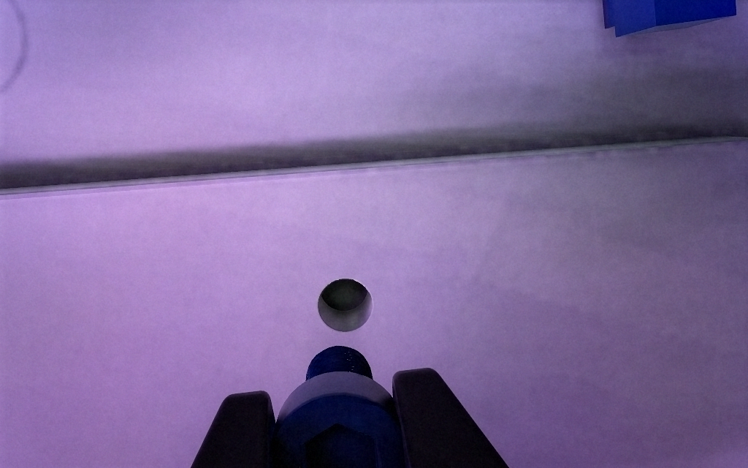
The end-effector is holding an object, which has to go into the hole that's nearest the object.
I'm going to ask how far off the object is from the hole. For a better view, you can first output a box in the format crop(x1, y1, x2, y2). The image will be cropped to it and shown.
crop(190, 188, 470, 468)
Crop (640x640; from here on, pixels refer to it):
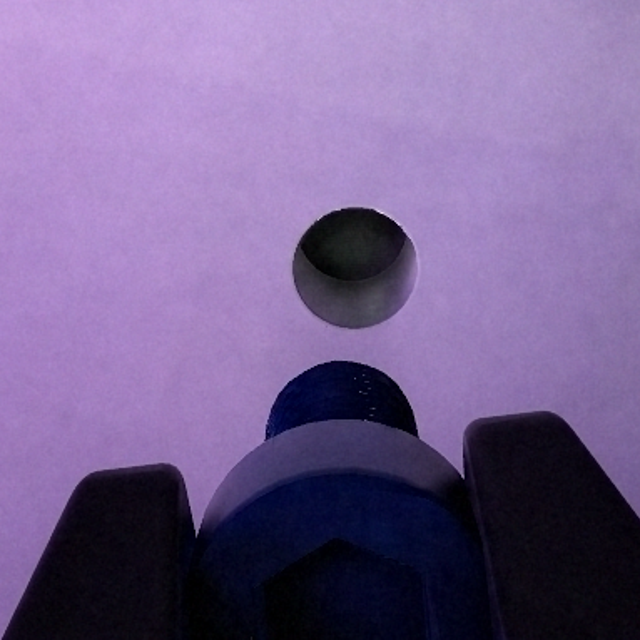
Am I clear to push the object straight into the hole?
No. Swing the object's tail end 4° down in the image, pivoting on its leading end. Move the object 1.4 mm right and 0.8 mm up in the image. Then guide it straight in.
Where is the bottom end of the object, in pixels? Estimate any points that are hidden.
(341,431)
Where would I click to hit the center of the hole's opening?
(355,268)
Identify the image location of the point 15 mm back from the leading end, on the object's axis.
(339,516)
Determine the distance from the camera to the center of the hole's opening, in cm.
13.0 cm
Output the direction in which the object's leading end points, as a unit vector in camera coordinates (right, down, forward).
[-0.04, -0.08, 1.00]
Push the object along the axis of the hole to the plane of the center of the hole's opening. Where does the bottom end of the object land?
(336,279)
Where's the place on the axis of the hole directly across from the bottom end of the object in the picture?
(367,417)
